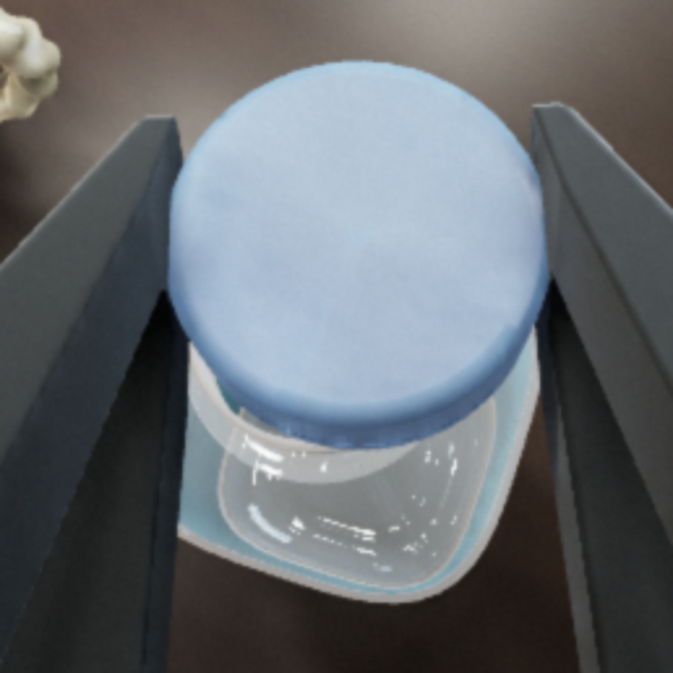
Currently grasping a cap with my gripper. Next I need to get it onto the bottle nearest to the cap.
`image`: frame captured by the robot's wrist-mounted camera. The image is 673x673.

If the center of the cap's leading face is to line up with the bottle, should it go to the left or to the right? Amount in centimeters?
Left, 0.7 cm
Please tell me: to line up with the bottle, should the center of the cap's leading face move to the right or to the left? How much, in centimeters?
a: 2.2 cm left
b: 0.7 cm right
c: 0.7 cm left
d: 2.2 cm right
c
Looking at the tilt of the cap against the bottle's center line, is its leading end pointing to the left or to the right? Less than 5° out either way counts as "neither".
neither
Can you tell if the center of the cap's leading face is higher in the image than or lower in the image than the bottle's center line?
Lower
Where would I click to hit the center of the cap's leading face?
(361, 280)
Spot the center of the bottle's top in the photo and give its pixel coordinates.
(308, 323)
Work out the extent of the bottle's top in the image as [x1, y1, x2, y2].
[183, 207, 434, 445]
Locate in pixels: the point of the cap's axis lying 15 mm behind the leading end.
(356, 236)
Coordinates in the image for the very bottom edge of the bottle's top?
(306, 446)
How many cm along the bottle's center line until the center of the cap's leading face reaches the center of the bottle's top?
Can't tell exactly when looking along the axis: roughly 2.4 to 4 cm. A side view would help.
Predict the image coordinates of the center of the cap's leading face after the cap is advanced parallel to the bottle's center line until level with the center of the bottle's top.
(370, 337)
